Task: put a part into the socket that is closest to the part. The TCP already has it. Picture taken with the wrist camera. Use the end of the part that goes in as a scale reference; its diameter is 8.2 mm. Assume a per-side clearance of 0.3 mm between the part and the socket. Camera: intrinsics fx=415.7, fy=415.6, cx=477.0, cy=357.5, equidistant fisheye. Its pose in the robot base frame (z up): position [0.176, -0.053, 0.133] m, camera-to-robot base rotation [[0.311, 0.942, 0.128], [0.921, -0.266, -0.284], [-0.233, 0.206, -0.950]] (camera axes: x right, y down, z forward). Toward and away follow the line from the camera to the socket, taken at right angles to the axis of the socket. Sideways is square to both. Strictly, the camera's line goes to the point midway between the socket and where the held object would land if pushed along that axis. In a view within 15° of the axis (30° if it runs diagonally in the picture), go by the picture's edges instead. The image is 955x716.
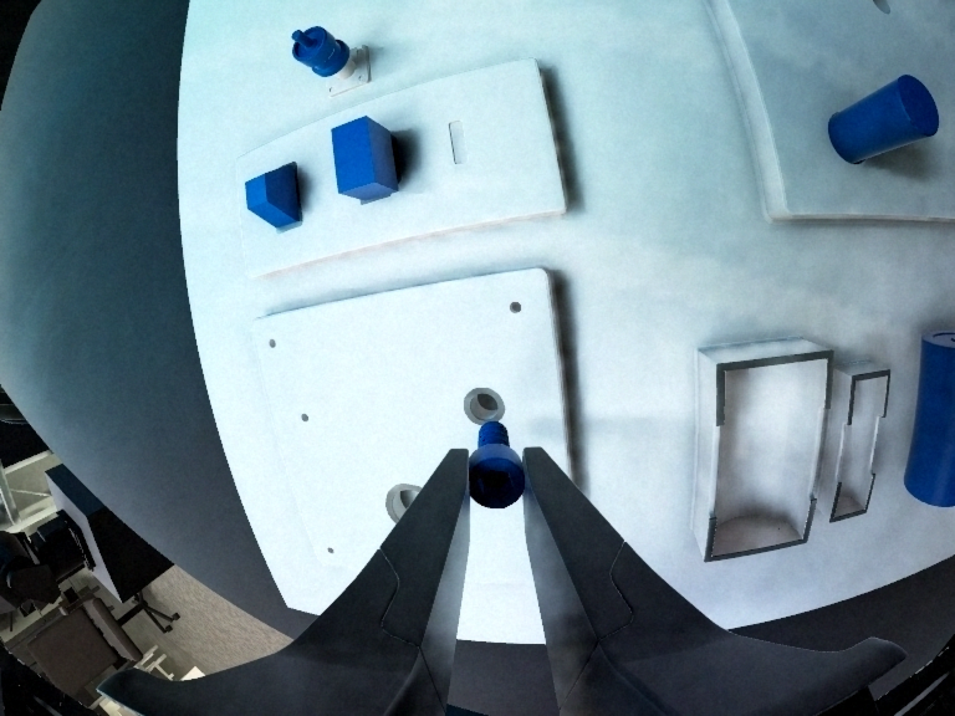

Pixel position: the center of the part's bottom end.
[493, 434]
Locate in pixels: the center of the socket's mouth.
[483, 407]
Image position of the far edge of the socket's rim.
[477, 418]
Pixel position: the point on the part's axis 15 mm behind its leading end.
[494, 457]
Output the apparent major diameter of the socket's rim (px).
29
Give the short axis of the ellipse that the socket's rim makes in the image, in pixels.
26
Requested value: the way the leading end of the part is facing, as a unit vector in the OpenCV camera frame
[0.01, -0.20, 0.98]
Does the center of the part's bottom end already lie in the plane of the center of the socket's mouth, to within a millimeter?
no
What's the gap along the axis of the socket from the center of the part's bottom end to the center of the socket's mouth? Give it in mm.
13.7 mm
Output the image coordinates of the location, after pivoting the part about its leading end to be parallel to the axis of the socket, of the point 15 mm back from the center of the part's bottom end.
[480, 457]
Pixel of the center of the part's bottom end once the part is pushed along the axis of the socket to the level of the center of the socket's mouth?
[501, 417]
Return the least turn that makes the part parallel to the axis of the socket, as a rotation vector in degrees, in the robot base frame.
[12, -3, 0]
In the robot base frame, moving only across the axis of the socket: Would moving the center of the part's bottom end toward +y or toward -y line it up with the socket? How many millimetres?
4.4 mm -y
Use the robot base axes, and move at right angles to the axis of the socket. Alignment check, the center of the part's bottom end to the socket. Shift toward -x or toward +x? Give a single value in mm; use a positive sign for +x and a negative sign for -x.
-4.5
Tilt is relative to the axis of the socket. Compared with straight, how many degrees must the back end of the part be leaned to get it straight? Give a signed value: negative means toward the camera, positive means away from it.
+7°
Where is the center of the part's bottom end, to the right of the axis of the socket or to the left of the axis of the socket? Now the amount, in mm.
6.3 mm right
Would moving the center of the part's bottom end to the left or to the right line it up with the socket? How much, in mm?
6.3 mm left
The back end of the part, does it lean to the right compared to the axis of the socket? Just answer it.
yes
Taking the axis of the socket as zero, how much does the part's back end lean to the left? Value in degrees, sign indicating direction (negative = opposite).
-11
